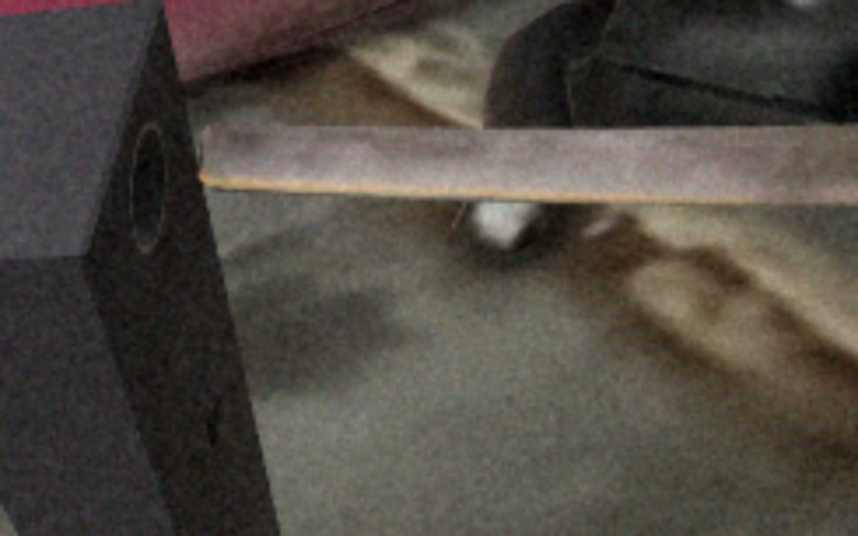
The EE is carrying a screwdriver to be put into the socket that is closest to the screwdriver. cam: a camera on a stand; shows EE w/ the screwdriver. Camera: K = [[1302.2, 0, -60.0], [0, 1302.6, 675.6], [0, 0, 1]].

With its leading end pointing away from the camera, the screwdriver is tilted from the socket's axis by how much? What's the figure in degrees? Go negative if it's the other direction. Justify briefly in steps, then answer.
If it were straight, the screwdriver would be seen about 75° from end-on
It's seen about 85° from end-on
Its rear end leans 85 - 75 = 10° farther from the camera, so its leading end points closer to the camera
=> -10
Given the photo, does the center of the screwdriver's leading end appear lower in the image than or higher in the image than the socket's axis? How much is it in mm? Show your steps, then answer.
Leading end at (198, 156), socket at (149, 188)
Gap along the axis ≈ 3.8 mm
Pushed straight in, it lands at (148, 159)
Its miss has a component of 29.0 px up in the image
Scale that way ≈ 14.28 px/mm
Offset = 29.0 / 14.28 = 2.0 mm
=> Higher, 2.0 mm
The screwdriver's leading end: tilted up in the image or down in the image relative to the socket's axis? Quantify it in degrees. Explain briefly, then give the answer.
Leading end at (198, 156)
30 mm back along its center line: (643, 173)
If it were straight, that would be at (661, 128)
The difference has a component of 44.8 px down in the image
At about 16.47 px/mm, that's 44.8 / 16.47 = 2.7 mm
Its rear end leans asin(2.7 / 30) = 5° that way, so its leading end points up in the image
=> Up, 5°
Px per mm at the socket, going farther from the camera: 3.9
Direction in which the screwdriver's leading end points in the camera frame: [-0.96, -0.13, 0.24]
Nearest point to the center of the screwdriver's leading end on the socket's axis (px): (198, 185)
